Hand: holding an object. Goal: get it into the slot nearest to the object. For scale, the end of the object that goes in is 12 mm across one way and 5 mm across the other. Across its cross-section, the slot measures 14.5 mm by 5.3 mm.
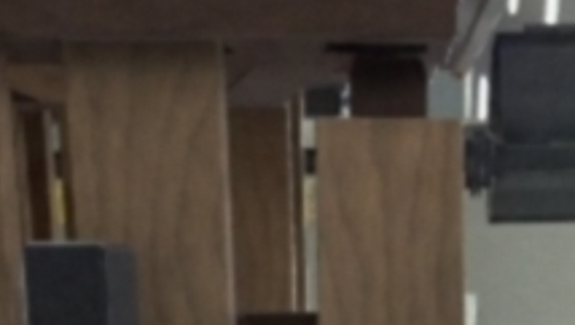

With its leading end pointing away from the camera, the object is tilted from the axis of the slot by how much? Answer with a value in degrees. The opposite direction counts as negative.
11
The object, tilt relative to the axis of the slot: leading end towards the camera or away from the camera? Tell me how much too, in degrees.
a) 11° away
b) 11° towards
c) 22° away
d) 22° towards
a
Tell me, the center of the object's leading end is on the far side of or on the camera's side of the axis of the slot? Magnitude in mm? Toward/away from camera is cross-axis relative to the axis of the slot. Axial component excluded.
Far side, 5.4 mm
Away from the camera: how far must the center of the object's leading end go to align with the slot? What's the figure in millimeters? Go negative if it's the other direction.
-5.4
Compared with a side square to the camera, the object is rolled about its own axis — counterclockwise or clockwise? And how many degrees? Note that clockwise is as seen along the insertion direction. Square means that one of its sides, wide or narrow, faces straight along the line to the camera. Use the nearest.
Clockwise, 1°
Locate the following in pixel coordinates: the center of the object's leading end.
(387, 61)
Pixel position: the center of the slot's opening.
(374, 48)
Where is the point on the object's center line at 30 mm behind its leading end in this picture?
(390, 254)
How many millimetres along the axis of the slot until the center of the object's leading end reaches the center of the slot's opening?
0.7 mm
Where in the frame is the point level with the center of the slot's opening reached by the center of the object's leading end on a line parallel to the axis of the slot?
(387, 56)
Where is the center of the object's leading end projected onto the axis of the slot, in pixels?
(374, 53)
